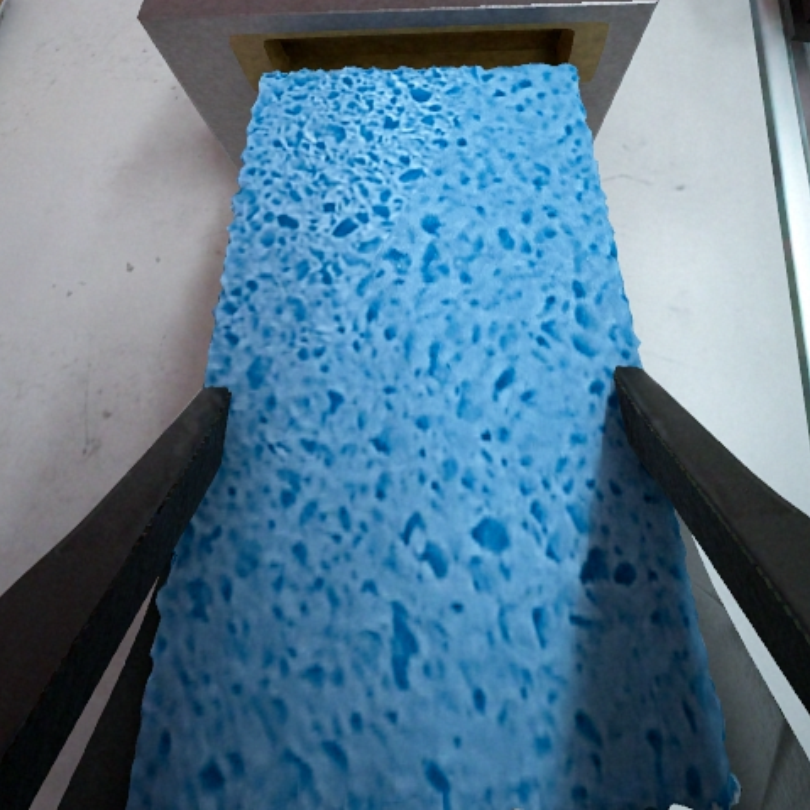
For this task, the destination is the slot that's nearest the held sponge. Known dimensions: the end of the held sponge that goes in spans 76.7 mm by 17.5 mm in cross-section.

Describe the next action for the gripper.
It's lined up and straight, so guide it straight in.
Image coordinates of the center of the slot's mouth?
(420, 59)
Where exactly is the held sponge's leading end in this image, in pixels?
(419, 84)
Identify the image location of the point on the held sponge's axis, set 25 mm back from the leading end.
(421, 169)
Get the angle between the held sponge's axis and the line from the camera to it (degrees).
50
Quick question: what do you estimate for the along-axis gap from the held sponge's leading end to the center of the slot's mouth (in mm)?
8.2
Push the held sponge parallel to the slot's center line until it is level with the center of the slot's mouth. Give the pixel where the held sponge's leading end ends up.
(419, 59)
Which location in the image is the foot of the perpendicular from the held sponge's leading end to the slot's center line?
(421, 83)
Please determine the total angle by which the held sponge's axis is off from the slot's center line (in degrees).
1
